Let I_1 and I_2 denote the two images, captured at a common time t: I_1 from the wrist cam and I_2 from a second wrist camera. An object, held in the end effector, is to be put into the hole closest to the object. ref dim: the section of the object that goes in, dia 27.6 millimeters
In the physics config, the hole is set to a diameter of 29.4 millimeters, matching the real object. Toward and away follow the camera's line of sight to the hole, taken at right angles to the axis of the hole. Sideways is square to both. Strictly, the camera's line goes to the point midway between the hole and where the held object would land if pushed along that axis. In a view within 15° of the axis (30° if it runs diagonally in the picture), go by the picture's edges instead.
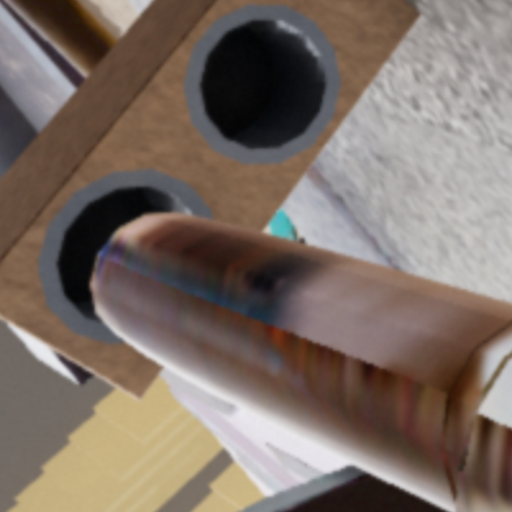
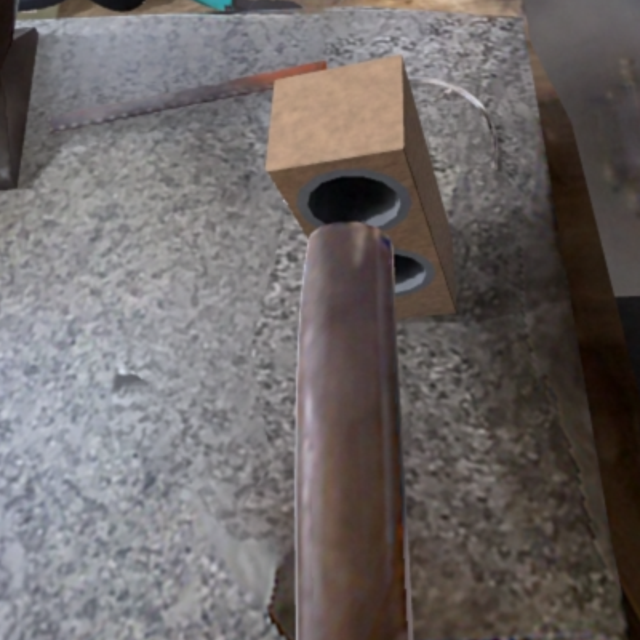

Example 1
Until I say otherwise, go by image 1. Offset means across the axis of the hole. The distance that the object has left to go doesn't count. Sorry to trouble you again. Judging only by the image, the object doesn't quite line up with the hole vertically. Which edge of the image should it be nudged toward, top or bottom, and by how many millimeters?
Top, 2 mm

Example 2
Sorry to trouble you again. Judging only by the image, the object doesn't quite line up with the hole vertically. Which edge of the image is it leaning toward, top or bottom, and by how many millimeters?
Bottom, 2 mm

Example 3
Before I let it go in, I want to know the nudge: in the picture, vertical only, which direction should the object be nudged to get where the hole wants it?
Up
